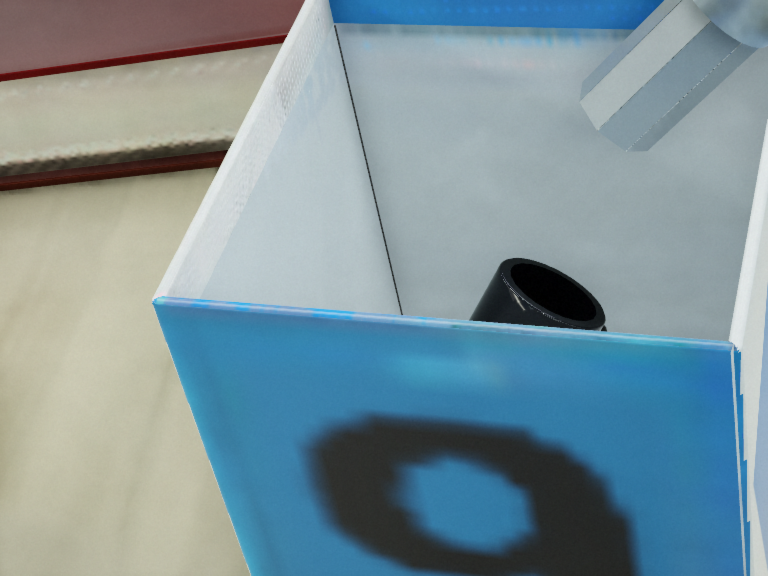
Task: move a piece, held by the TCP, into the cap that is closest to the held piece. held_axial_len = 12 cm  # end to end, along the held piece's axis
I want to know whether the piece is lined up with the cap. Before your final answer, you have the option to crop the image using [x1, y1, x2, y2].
[318, 0, 768, 450]
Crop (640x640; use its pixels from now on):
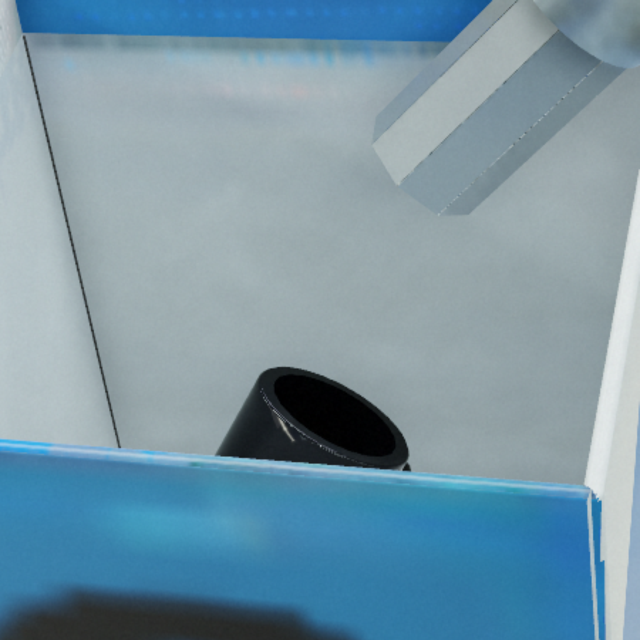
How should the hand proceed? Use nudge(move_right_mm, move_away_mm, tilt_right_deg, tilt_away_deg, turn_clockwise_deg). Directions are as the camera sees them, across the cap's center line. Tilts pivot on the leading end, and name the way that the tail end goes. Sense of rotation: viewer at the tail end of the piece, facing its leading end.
nudge(6.1, 4.4, -15, 12, 0)
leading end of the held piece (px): [422, 165]
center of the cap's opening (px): [334, 415]
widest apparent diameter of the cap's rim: 138 px
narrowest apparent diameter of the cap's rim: 52 px
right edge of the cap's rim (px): [395, 449]
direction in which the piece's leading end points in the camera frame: [-0.57, 0.56, 0.60]
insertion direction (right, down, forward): [-0.42, 0.80, 0.42]
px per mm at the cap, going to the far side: 2.9
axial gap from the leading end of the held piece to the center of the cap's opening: 36.0 mm
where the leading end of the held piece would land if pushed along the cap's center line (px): [286, 402]
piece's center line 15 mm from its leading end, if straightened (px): [482, 59]
